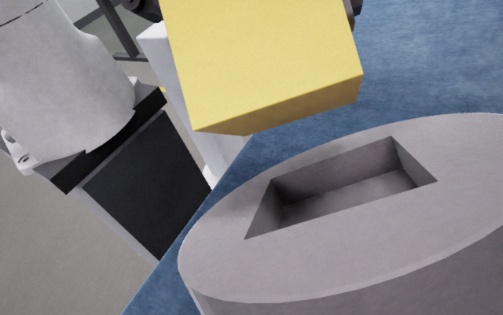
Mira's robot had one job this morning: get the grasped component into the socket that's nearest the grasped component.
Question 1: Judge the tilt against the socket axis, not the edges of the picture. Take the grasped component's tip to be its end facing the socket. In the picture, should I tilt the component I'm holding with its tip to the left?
No
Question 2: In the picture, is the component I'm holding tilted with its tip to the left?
Yes
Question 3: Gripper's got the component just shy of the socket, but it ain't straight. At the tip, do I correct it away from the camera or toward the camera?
Away
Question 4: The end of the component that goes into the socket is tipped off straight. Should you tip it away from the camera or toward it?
away
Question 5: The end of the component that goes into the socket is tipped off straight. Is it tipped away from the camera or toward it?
toward
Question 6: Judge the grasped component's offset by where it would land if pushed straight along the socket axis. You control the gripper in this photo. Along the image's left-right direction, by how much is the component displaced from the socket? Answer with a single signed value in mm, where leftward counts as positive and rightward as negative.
+6 mm
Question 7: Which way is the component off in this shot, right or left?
It's off to the left.
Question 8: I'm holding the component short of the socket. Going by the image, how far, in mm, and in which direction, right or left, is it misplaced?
6 mm, left
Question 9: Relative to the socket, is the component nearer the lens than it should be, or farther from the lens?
Farther
